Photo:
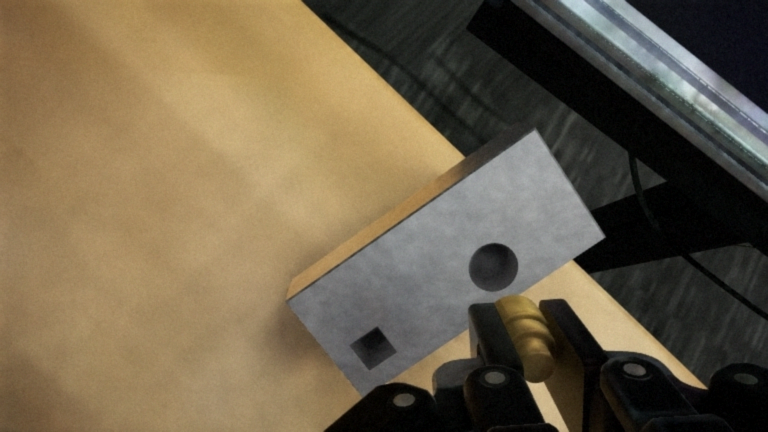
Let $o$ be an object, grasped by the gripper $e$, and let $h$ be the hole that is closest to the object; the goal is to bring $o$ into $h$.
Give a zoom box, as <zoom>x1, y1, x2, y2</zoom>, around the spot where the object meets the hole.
<zoom>380, 190, 610, 420</zoom>
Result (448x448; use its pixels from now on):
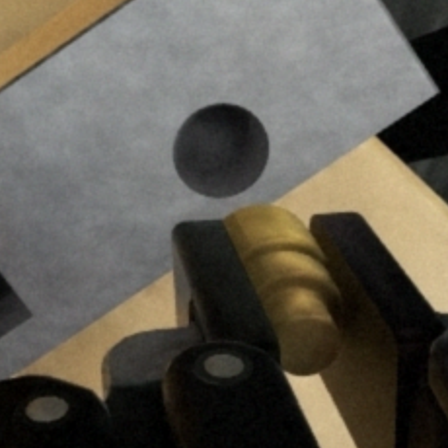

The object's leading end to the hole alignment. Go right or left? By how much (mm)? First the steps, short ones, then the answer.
Leading end at (257, 254), hole at (221, 151)
Gap along the axis ≈ 33.6 mm
Pushed straight in, it lands at (208, 175)
Its miss has a component of 11.2 px left
Scale that way ≈ 6.02 px/mm
Offset = 11.2 / 6.02 = 1.9 mm
Final answer: Right, 1.9 mm

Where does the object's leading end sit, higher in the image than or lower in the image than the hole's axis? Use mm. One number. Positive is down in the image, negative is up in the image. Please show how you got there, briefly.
Leading end at (257, 254), hole at (221, 151)
Gap along the axis ≈ 33.6 mm
Pushed straight in, it lands at (208, 175)
Its miss has a component of 23.7 px down in the image
Scale that way ≈ 5.78 px/mm
Offset = 23.7 / 5.78 = 4.1 mm
Final answer: 4.1

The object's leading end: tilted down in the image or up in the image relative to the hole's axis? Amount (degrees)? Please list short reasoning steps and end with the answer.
Leading end at (257, 254)
20 mm back along its center line: (296, 327)
If it were straight, that would be at (296, 318)
The difference has a component of 9.5 px down in the image
At about 7.55 px/mm, that's 9.5 / 7.55 = 1.3 mm
Its back end leans asin(1.3 / 20) = 4° that way, so its leading end points up in the image
Final answer: Up, 4°

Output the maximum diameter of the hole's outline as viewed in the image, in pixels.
98 px

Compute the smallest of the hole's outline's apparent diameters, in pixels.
92 px

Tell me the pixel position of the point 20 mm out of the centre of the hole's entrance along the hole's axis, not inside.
(249, 192)

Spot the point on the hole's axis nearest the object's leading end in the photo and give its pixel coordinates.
(272, 226)
